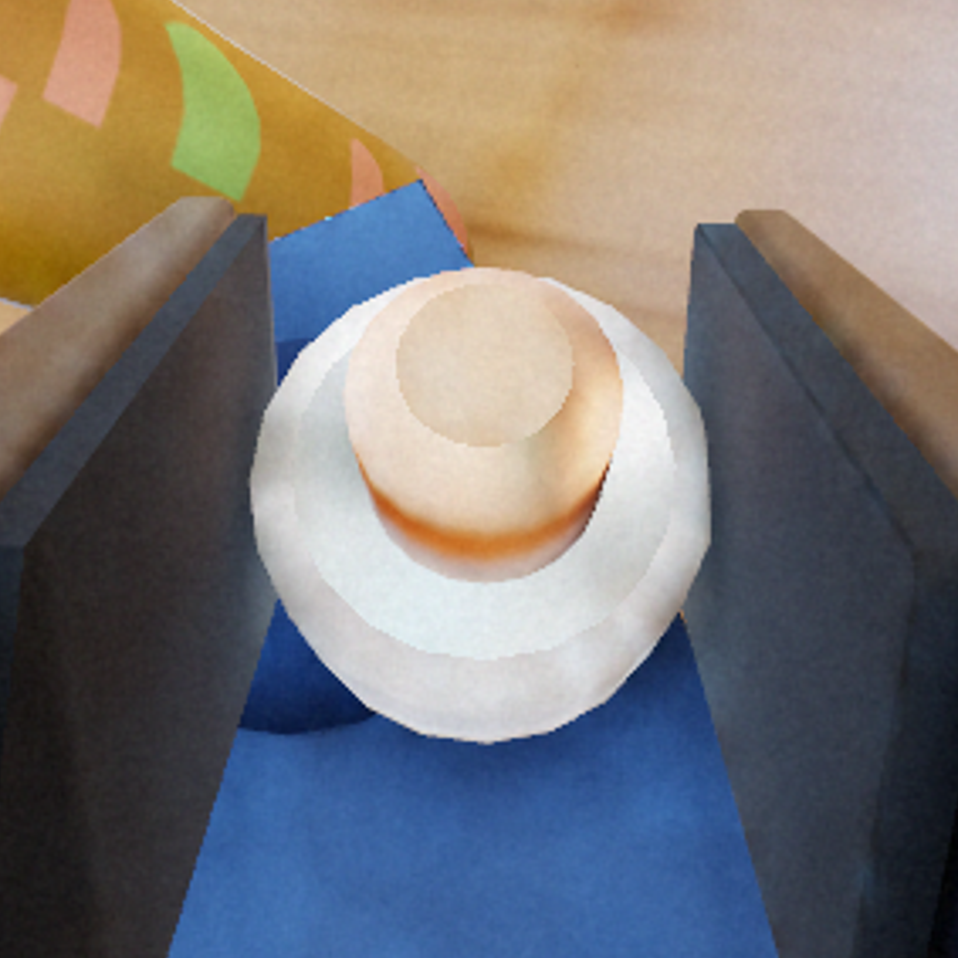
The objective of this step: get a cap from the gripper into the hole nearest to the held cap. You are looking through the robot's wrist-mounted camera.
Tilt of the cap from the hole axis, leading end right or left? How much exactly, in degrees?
1° right
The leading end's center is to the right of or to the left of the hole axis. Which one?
Right
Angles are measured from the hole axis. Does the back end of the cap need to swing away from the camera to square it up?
Yes
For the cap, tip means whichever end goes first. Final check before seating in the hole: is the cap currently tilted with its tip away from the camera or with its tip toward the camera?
It is tilted with its tip 2° away from the camera.
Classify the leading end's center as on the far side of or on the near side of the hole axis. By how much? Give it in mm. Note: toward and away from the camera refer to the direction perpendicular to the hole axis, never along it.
8.3 mm to the near side
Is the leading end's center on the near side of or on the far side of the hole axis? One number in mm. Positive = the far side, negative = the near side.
-8.3
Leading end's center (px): (485, 544)
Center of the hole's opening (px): (299, 524)
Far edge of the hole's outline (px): (269, 341)
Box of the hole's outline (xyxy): [86, 340, 504, 731]
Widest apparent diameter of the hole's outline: 425 px
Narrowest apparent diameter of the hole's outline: 389 px
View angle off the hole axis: 20°
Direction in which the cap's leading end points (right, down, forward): [-0.05, 0.33, 0.94]
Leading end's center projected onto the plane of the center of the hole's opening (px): (483, 579)
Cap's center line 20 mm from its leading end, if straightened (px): (489, 451)
